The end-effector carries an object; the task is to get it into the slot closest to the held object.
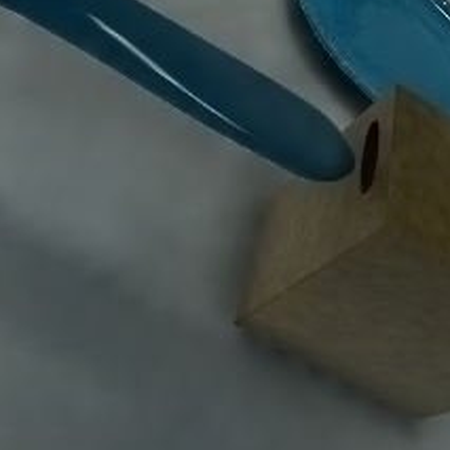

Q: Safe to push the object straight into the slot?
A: Not yet. Move the object 3 mm up in the image and 1 mm away from the camera. Then slide it straight in.
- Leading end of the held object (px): (351, 165)
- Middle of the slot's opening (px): (370, 154)
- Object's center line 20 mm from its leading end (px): (239, 100)
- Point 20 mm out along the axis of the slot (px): (260, 91)
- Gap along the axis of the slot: 2 mm
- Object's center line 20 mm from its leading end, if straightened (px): (238, 100)
